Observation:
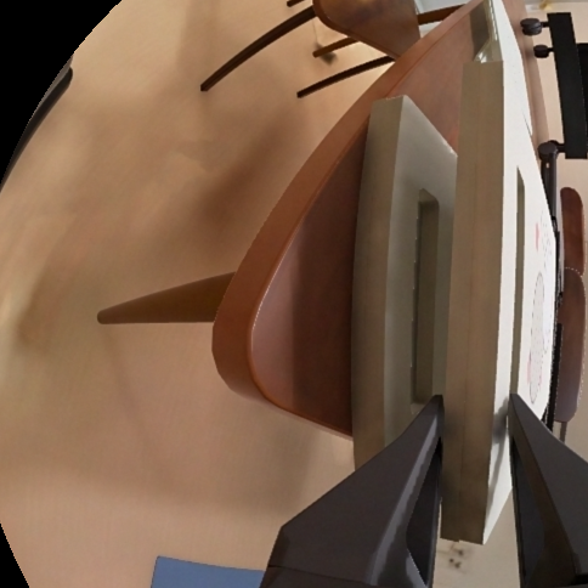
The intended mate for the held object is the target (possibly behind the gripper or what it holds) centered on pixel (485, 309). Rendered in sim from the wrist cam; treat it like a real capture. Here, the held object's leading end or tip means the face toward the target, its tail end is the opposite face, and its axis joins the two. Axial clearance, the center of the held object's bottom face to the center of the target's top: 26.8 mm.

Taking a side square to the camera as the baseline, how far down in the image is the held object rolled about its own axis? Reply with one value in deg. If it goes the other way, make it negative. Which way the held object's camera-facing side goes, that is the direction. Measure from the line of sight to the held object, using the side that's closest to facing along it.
-4

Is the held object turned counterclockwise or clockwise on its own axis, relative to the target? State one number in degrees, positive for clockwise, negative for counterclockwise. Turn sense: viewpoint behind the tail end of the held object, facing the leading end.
2

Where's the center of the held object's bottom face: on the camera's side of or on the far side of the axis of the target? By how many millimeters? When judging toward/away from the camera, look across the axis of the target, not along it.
Can't tell exactly from this view: somewhere between 17.0 mm to the camera's side and 2.0 mm to the camera's side. A closer look or another angle would help.

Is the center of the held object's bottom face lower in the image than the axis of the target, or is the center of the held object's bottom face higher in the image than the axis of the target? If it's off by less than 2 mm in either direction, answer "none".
none
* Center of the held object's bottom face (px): [519, 311]
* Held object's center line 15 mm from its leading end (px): [541, 312]
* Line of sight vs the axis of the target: 75°
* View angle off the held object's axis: 81°
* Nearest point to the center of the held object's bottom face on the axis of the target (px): [521, 311]
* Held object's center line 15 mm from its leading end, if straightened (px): [541, 312]
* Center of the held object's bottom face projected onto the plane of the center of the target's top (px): [482, 309]
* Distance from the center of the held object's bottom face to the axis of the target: 9.0 mm
